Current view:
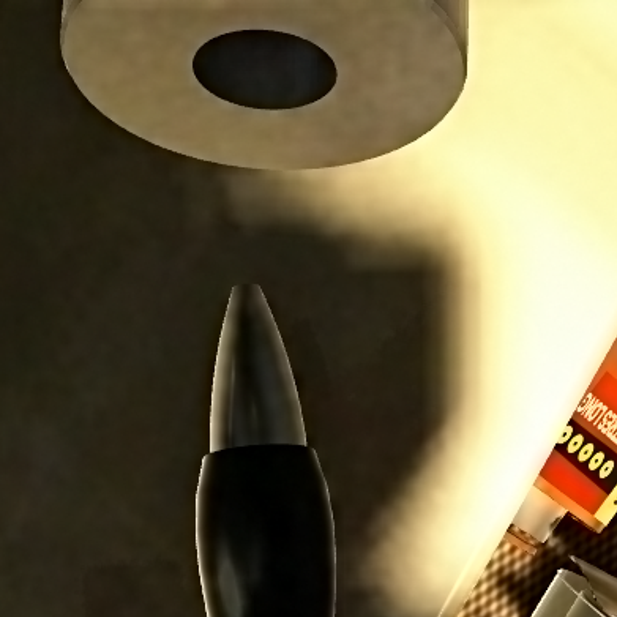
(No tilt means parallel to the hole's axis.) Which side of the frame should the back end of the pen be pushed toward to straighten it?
Left

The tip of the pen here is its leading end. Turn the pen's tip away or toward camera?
away

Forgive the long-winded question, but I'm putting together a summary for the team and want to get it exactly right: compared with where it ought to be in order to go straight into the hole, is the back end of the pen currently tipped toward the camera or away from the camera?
Away

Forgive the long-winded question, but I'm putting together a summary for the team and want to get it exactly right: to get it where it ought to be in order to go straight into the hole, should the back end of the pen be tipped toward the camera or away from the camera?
Toward

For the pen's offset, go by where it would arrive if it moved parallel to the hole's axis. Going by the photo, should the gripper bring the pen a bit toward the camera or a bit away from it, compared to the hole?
A bit toward the camera, 6.2 mm.

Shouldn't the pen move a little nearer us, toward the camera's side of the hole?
Yes

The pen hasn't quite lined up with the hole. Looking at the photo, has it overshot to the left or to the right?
It has overshot to the left.
